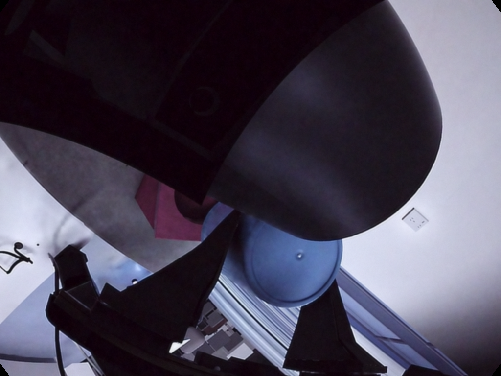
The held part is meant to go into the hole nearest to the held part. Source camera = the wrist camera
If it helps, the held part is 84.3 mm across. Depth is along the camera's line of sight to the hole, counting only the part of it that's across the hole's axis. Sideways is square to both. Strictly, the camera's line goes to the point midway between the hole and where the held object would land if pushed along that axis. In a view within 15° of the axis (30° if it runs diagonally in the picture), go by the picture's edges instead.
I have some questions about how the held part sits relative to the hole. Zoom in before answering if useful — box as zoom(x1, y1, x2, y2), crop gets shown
zoom(130, 120, 360, 350)
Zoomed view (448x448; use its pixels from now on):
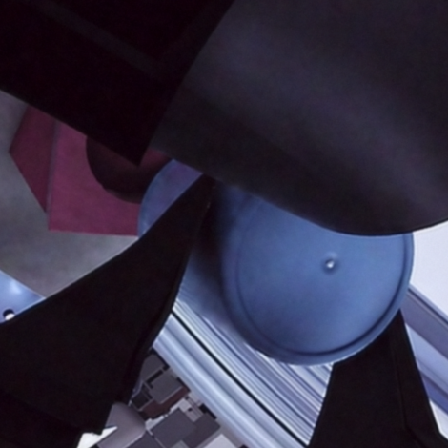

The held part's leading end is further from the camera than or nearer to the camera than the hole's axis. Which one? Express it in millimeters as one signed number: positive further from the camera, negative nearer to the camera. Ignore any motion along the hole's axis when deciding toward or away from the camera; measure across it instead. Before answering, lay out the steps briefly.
Leading end at x=223, y=227, hole at x=145, y=144
Gap along the axis ≈ 107.5 mm
Pushed straight in, it lands at x=156, y=187
Its miss has a component of 28.7 px further from the camera
Scale that way ≈ 1.31 px/mm
Offset = 28.7 / 1.31 = 21.9 mm
Answer: +21.9

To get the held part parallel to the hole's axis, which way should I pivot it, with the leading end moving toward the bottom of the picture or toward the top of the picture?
Up

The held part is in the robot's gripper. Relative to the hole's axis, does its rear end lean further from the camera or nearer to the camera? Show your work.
If it were straight, the held part would be seen about 32° from end-on
It's seen about 15° from end-on
Its rear end leans 32 - 15 = 17° nearer to the camera, so its leading end points further from the camera
Answer: Nearer
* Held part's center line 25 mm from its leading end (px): x=237, y=232
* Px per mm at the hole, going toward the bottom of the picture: 1.4
